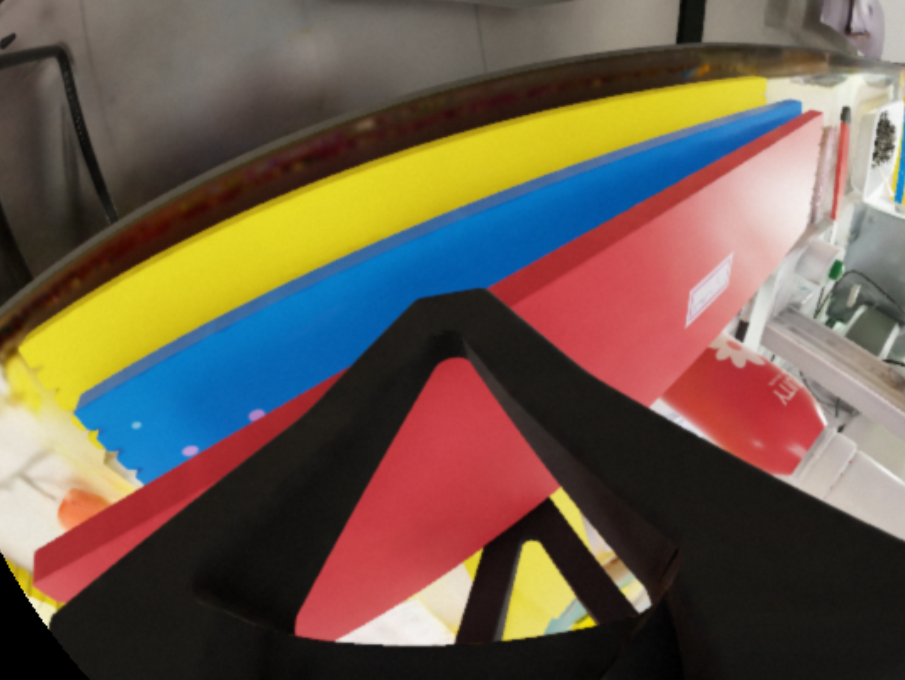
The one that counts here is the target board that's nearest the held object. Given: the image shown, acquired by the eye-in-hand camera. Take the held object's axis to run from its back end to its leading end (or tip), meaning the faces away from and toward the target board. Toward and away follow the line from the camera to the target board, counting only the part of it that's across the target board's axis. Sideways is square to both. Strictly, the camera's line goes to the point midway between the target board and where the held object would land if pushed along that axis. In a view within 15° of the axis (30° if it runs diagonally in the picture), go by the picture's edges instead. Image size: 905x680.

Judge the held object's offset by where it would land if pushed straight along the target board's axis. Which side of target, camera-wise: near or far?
Far.
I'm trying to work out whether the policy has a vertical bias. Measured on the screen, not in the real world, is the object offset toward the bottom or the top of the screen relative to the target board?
Top
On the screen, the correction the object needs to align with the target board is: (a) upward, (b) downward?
(b) downward
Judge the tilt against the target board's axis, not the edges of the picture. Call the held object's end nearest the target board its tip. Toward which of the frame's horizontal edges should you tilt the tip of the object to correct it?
Toward the top edge
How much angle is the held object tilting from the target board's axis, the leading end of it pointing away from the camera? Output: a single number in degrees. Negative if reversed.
-6
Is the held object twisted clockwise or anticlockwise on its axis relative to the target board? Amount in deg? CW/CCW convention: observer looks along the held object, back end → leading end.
1° clockwise
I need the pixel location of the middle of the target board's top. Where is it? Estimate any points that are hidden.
(580, 278)
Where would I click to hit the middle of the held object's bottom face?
(646, 309)
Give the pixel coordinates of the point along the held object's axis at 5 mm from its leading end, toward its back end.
(659, 316)
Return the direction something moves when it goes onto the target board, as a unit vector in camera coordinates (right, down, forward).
[-0.54, -0.40, 0.74]
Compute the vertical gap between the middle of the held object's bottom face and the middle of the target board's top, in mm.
27
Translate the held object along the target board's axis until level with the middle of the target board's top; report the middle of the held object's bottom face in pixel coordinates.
(590, 273)
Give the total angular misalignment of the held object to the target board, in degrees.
8
